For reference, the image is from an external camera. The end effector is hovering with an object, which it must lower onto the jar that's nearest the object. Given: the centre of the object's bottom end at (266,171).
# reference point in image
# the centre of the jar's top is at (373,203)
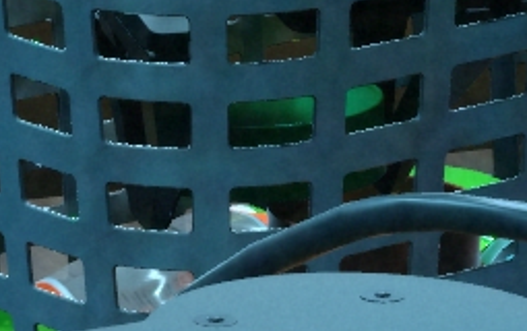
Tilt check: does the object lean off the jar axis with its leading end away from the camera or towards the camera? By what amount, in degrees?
Towards, 1°

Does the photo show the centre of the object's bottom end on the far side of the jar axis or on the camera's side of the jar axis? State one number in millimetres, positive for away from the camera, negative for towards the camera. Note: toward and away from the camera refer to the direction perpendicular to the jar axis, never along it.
-14

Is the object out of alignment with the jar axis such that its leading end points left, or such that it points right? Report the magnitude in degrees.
Right, 1°

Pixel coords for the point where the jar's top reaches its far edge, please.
(372,173)

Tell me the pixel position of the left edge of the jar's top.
(266,203)

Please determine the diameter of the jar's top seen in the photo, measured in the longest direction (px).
213 px

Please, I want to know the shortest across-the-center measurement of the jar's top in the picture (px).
61 px

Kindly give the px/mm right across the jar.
3.6

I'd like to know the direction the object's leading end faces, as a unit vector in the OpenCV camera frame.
[0.02, 0.96, 0.27]

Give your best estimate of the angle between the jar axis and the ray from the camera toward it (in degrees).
73°

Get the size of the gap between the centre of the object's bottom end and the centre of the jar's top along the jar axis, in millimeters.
14 mm

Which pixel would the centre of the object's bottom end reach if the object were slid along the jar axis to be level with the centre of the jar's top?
(266,218)
